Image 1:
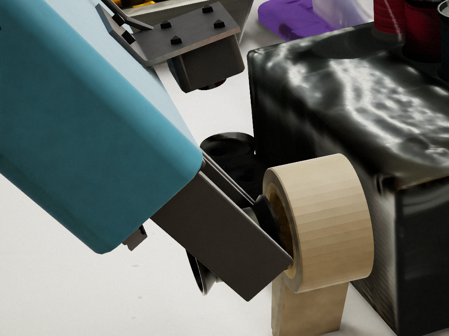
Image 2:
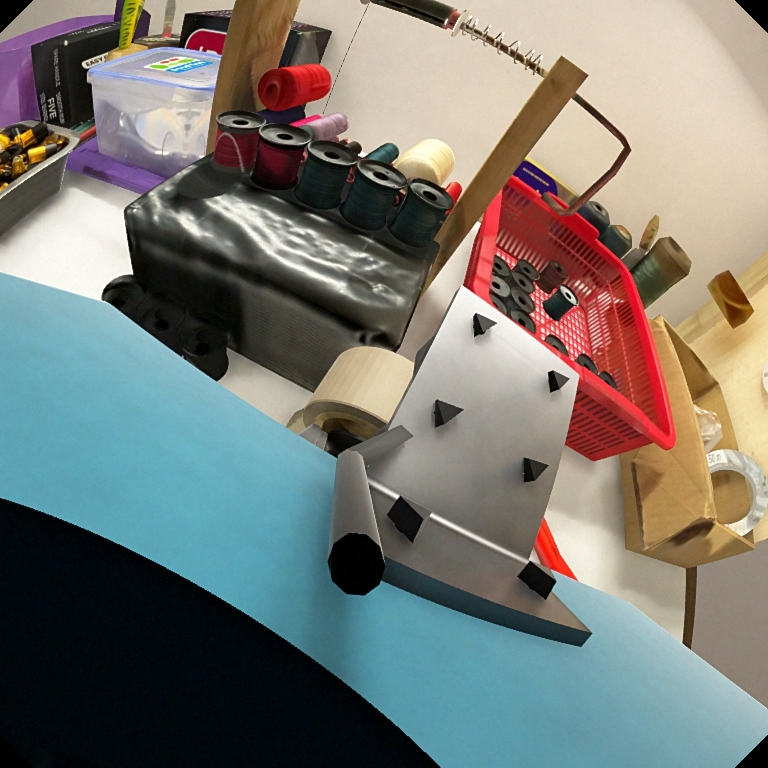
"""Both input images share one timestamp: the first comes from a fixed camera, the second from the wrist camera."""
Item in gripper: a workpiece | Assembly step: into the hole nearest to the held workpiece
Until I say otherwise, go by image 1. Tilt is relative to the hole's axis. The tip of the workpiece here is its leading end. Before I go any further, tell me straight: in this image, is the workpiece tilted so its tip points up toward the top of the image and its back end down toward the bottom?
Yes
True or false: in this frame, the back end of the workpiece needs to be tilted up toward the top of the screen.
True
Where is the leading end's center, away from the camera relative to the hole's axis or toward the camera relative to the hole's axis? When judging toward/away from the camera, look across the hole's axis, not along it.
toward
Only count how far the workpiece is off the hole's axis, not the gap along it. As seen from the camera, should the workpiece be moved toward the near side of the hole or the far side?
far
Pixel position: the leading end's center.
(274, 231)
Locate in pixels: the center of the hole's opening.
(281, 230)
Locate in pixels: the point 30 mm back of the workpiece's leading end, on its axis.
(201, 254)
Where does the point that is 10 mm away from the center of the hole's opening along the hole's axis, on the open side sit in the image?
(256, 236)
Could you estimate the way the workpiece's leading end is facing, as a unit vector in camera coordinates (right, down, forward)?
[0.95, -0.29, 0.14]
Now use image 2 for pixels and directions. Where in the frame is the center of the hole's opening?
(357, 443)
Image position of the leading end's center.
(361, 453)
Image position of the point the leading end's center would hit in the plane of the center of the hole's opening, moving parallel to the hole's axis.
(365, 445)
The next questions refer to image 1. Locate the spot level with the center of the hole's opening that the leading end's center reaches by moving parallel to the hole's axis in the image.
(282, 230)
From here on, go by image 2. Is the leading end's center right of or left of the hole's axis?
right
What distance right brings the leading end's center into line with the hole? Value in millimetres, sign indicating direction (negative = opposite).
-3.2
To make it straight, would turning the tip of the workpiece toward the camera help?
No
